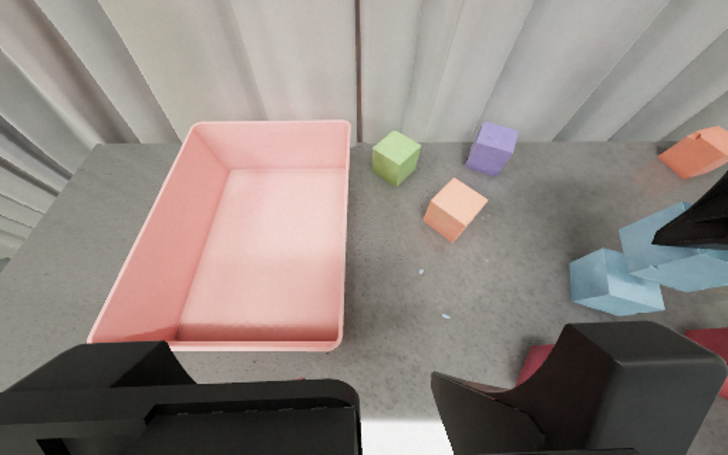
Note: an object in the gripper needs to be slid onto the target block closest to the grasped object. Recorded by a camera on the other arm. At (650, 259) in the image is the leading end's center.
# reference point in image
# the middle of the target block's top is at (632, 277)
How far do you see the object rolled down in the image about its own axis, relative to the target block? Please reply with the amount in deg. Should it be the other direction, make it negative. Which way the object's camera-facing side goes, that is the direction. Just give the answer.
0
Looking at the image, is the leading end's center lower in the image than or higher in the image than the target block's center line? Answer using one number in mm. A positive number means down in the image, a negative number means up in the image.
-12
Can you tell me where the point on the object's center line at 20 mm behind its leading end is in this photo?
(671, 252)
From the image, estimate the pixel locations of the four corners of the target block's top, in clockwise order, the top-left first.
(602, 247), (654, 260), (666, 310), (609, 294)
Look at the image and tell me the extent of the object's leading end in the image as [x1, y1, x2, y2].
[618, 229, 685, 292]
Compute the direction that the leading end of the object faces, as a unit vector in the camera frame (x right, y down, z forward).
[-0.07, 0.46, 0.88]
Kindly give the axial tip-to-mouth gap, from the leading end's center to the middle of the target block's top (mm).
32
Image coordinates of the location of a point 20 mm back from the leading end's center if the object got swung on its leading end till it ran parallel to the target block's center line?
(669, 252)
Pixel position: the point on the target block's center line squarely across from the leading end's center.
(660, 268)
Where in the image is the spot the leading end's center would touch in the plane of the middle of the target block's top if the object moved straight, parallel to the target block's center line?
(623, 268)
